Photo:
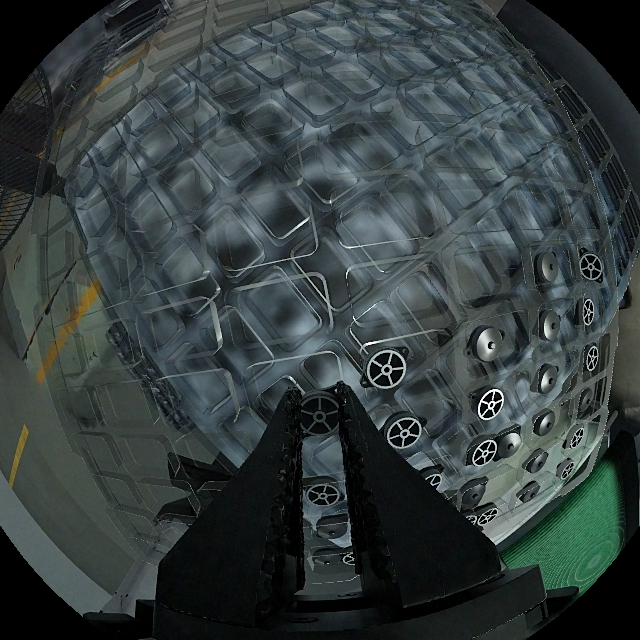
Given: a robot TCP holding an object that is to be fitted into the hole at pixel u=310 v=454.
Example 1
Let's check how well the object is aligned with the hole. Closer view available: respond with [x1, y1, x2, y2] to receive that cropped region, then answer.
[190, 290, 470, 570]
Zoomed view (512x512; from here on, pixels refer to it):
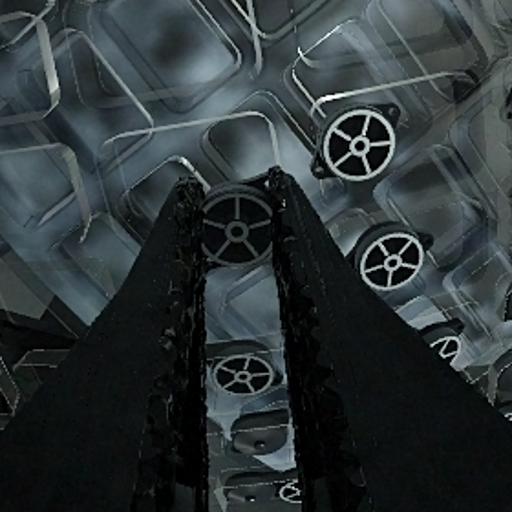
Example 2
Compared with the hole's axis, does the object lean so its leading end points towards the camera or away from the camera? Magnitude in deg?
Away, 4°
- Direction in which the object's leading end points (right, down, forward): [0.00, -0.02, 1.00]
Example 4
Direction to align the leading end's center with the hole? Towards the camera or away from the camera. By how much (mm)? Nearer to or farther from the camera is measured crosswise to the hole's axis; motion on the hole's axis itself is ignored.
Away, 25 mm
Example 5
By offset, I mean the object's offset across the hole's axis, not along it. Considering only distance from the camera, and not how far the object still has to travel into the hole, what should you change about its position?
Move it farther from the camera
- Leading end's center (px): x=237, y=220
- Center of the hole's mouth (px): x=220, y=300
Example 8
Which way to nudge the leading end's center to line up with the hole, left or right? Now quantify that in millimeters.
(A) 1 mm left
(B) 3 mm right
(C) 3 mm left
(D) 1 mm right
C
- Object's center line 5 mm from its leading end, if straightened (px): x=237, y=230
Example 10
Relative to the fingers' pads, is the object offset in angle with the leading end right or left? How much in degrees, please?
Right, 1°
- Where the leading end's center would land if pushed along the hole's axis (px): x=237, y=212
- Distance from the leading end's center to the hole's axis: 25 mm
